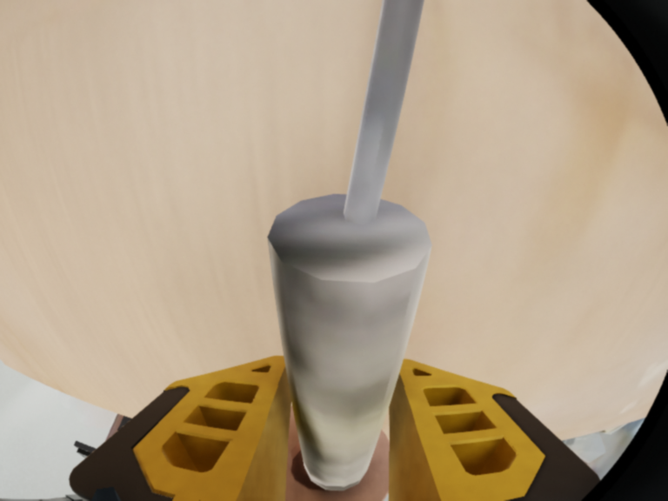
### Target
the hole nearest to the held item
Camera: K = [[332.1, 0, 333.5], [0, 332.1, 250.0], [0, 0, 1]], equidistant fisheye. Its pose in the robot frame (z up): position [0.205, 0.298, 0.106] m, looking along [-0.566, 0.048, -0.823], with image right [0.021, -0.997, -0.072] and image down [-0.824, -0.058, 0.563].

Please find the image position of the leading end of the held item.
(336, 462)
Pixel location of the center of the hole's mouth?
(320, 461)
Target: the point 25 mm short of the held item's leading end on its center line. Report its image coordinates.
(338, 442)
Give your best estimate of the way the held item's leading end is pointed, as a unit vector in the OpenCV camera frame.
[-0.03, 0.81, 0.58]
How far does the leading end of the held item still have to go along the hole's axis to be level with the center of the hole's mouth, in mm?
2.2 mm
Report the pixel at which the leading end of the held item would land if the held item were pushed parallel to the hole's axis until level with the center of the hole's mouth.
(336, 463)
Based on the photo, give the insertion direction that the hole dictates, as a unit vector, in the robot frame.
[-1.00, 0.00, 0.00]
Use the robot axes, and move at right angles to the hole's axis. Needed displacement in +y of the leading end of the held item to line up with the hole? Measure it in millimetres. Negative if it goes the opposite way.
6.6
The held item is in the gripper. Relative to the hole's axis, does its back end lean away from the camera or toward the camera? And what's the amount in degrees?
1° toward
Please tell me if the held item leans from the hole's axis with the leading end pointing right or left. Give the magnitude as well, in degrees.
1° left
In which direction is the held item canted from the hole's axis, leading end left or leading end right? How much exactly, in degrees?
1° left
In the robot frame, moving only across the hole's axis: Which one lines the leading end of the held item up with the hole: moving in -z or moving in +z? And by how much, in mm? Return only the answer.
0.6 mm -z
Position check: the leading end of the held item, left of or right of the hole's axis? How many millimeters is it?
6.6 mm right
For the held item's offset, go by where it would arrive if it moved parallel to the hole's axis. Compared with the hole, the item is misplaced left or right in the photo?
Right
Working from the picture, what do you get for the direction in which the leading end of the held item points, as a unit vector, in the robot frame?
[-1.00, 0.01, -0.02]
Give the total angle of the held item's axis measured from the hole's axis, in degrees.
1
